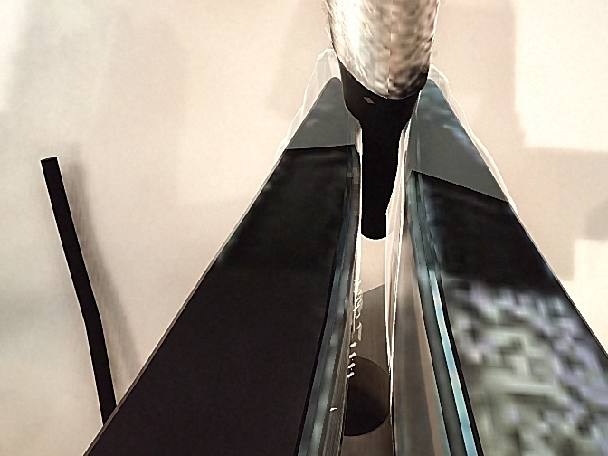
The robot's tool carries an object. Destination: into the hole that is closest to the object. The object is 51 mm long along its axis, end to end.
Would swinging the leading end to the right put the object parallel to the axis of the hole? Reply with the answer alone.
Yes
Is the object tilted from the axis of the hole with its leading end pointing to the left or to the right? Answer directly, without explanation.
Left
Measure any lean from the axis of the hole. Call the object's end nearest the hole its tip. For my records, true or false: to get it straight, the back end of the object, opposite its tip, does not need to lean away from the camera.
False
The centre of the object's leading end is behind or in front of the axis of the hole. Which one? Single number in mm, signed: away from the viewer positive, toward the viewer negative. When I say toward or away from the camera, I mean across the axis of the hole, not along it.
7
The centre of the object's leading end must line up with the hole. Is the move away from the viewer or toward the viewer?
Toward
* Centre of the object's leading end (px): (375, 223)
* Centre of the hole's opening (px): (350, 393)
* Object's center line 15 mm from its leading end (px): (376, 137)
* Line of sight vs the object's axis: 32 degrees
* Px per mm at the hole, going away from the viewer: 7.6
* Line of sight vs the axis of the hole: 34 degrees
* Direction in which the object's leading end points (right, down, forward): [0.03, 0.64, 0.77]
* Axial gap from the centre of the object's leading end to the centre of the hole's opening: 20 mm
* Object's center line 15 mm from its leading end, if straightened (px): (365, 108)
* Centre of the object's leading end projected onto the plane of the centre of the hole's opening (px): (385, 337)
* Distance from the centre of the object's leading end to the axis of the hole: 9 mm
